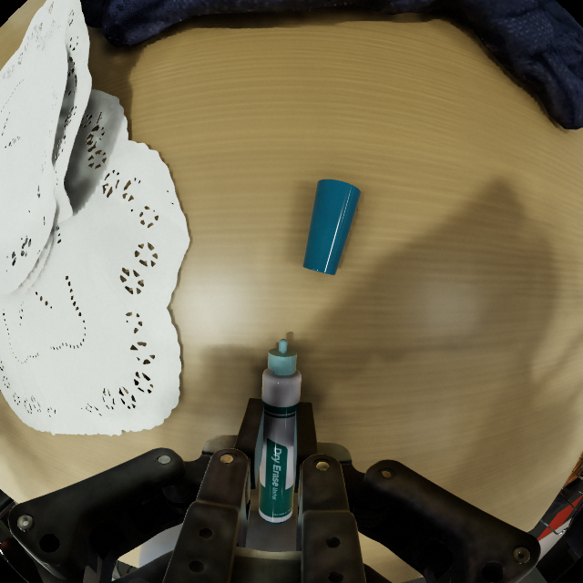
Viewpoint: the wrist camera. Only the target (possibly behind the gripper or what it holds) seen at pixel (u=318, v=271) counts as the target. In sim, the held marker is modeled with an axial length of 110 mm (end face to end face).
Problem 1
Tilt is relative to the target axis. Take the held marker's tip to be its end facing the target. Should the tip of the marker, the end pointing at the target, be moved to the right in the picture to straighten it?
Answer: Yes

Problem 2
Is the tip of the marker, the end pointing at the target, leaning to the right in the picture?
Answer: No

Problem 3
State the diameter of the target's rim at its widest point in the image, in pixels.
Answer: 30

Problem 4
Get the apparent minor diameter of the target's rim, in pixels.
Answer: 1

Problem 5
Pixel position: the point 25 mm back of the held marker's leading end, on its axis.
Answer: [280, 393]

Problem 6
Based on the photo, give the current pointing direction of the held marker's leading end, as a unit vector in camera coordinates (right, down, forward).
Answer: [0.06, -0.99, -0.10]

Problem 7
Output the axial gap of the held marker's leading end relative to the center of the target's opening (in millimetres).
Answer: 30.0

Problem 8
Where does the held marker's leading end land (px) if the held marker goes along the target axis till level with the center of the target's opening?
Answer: [301, 267]

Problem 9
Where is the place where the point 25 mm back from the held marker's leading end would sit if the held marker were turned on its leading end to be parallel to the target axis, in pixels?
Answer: [270, 391]

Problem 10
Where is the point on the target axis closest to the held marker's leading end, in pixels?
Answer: [299, 344]
